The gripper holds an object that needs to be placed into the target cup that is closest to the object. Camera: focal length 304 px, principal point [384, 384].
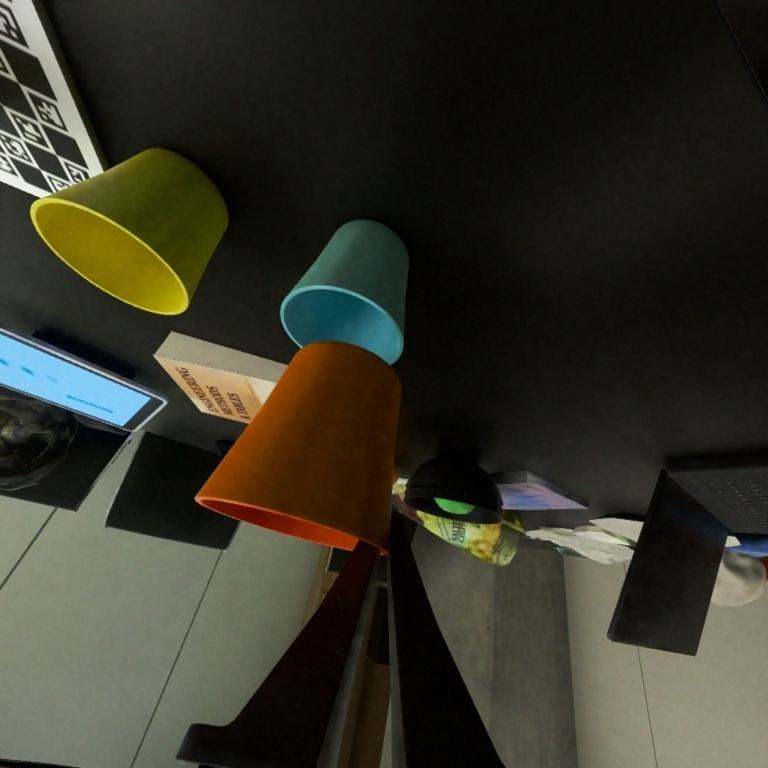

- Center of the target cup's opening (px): [341, 335]
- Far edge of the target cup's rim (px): [333, 364]
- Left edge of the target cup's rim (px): [283, 314]
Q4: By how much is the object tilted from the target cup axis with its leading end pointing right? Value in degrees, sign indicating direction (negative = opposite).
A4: 2
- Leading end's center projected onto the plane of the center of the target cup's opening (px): [363, 330]
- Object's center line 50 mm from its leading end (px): [319, 459]
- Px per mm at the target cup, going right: 1.6
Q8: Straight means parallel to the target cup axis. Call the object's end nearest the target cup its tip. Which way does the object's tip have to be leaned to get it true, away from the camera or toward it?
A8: Toward
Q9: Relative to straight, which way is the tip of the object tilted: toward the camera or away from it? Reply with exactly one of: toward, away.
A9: away
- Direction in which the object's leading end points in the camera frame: [0.22, -0.81, 0.54]
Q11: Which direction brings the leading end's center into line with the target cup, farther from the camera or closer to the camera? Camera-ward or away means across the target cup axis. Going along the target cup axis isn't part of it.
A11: Farther
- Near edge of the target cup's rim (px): [353, 295]
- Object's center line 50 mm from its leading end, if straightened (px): [321, 462]
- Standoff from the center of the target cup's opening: 31 mm
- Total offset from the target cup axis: 17 mm
